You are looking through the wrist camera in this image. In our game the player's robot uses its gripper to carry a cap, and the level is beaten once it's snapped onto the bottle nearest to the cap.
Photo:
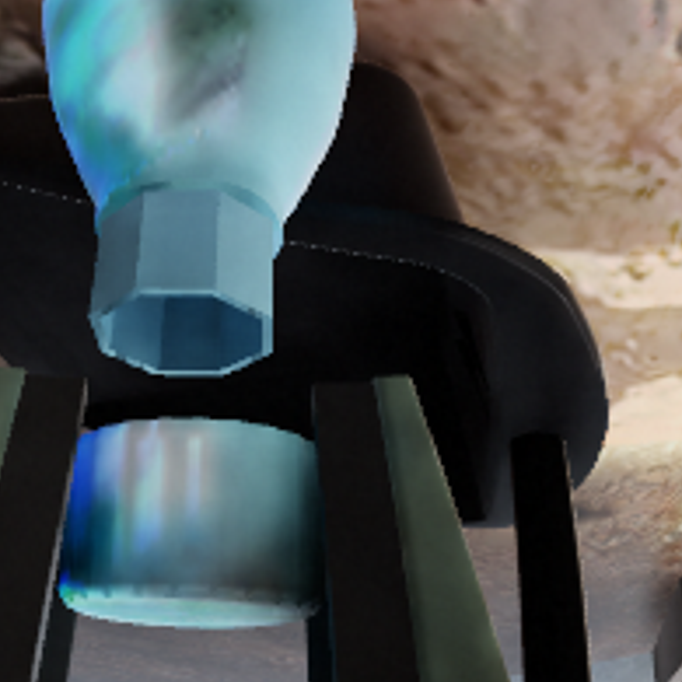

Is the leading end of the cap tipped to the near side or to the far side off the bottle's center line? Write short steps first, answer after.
If it were straight, the cap would be seen about 69° from end-on
It's seen about 73° from end-on
Its rear end leans 73 - 69 = 4° to the far side, so its leading end points to the near side
=> near side
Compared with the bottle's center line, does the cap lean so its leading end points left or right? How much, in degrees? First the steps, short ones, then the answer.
Leading end at [196, 459]
10 mm back along its center line: [193, 536]
If it were straight, that would be at [191, 535]
The difference has a component of 1.6 px right
At about 8.39 px/mm, that's 1.6 / 8.39 = 0.2 mm
Its rear end leans asin(0.2 / 10) = 1° that way, so its leading end points left
=> left, 1°
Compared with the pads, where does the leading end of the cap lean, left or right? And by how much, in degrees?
0°
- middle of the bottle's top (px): [182, 335]
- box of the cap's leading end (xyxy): [69, 417, 324, 492]
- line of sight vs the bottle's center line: 61°
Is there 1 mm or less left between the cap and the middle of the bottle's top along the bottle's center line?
no
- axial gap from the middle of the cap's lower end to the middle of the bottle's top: 19.5 mm
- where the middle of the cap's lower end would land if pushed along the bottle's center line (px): [204, 325]
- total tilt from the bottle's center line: 4°
